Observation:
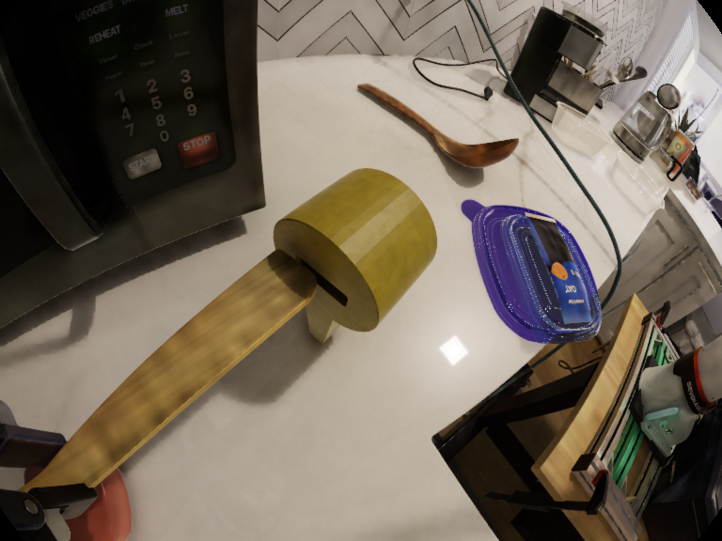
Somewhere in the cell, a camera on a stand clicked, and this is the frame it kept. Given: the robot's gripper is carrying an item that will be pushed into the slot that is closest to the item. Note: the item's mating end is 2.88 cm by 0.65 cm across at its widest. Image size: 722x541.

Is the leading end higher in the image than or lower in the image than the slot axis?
Higher

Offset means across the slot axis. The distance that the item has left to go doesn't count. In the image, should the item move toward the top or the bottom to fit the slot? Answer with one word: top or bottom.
bottom

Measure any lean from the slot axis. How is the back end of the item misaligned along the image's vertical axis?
Tilted up

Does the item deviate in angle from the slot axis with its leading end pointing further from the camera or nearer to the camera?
Further

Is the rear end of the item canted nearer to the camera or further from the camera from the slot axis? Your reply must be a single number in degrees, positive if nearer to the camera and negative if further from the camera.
2

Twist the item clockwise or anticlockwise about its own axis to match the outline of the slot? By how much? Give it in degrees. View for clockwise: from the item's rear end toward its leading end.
Anticlockwise, 1°
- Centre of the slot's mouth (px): [320, 280]
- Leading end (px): [303, 267]
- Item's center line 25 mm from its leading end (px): [261, 300]
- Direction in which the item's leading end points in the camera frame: [0.64, -0.56, 0.52]
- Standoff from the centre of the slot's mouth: 3 mm
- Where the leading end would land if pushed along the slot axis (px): [307, 263]
